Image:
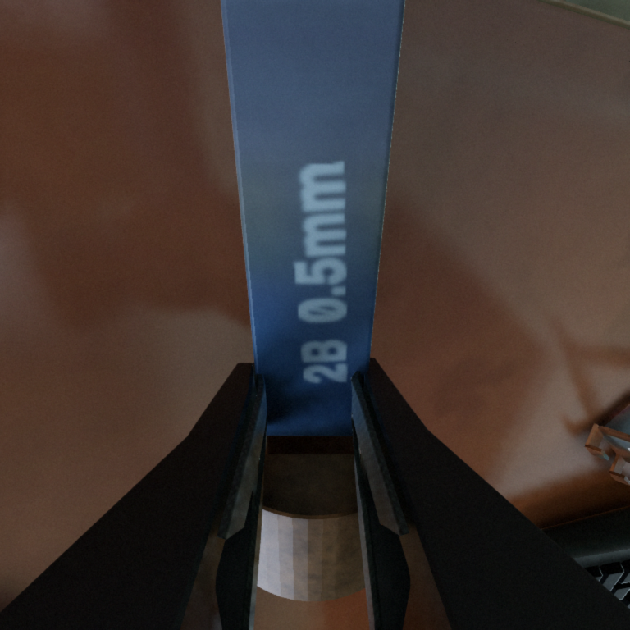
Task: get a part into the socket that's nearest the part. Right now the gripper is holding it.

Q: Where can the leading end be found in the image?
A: [312, 412]
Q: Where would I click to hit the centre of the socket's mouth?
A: [313, 430]
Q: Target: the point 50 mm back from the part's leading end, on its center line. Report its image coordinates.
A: [312, 242]
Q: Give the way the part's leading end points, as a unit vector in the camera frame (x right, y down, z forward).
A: [-0.01, 0.72, 0.70]
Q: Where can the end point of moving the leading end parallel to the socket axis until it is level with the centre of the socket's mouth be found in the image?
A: [311, 431]
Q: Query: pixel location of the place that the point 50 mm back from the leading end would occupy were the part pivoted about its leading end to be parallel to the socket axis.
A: [313, 220]
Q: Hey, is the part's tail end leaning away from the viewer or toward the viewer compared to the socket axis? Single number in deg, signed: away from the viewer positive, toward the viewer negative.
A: -8.7
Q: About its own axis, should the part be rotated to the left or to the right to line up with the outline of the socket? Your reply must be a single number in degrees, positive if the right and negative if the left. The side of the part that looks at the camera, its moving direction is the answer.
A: 1.4
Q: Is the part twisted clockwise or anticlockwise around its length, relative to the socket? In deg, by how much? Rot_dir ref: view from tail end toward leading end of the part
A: Clockwise, 1.4 degrees
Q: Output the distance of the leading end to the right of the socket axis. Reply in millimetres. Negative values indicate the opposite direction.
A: -0.4
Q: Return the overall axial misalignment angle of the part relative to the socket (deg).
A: 8.7 degrees
